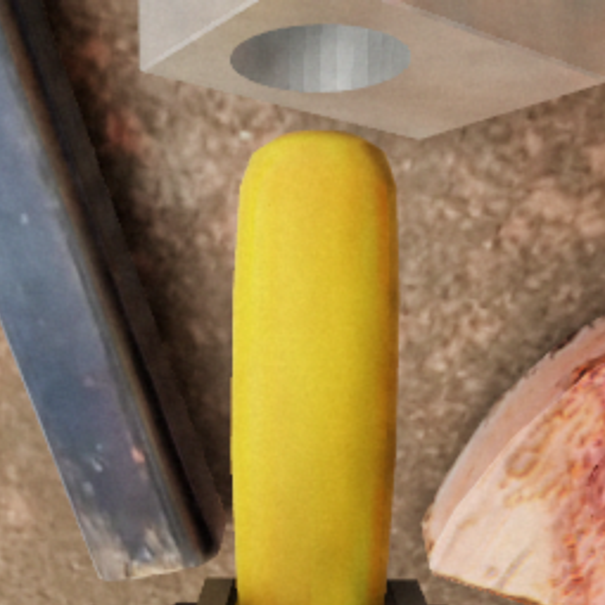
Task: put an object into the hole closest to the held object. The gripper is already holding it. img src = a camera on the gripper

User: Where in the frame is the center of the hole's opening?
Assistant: [320, 61]

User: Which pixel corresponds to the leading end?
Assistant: [318, 137]

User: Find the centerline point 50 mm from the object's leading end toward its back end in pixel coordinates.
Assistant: [313, 452]

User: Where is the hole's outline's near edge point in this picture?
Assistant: [320, 24]

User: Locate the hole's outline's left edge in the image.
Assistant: [230, 62]

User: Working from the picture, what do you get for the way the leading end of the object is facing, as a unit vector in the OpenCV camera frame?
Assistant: [0.00, -0.98, -0.21]

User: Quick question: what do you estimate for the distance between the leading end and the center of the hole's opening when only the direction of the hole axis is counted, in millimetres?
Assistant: 12.0 mm

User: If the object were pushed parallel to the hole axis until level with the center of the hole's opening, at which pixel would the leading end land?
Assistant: [320, 55]

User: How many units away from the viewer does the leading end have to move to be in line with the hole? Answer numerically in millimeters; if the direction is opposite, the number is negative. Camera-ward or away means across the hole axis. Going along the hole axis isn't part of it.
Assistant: 2.4

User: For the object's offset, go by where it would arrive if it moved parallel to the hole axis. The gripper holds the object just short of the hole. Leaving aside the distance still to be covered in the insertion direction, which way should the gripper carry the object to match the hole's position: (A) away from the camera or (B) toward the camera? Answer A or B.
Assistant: A

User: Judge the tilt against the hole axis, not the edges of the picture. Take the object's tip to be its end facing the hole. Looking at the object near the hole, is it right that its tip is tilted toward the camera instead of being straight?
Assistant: Yes

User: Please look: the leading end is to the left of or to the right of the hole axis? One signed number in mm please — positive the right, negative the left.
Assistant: 0.1

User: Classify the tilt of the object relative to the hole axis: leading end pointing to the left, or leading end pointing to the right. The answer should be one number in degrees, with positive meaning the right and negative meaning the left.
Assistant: -0.4
